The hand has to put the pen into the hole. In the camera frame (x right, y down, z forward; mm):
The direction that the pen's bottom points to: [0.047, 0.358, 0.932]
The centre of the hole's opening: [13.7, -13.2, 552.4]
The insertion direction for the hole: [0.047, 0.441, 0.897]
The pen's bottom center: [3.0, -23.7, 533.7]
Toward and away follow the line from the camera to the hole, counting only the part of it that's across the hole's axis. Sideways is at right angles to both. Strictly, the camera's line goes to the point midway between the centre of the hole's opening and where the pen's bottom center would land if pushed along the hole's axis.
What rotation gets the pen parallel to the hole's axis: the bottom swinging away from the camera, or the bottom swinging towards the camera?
towards

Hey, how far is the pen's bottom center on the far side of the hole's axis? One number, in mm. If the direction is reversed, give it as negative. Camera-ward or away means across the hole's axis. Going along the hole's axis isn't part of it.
2

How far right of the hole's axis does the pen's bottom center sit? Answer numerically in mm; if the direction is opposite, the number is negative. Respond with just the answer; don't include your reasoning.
-10
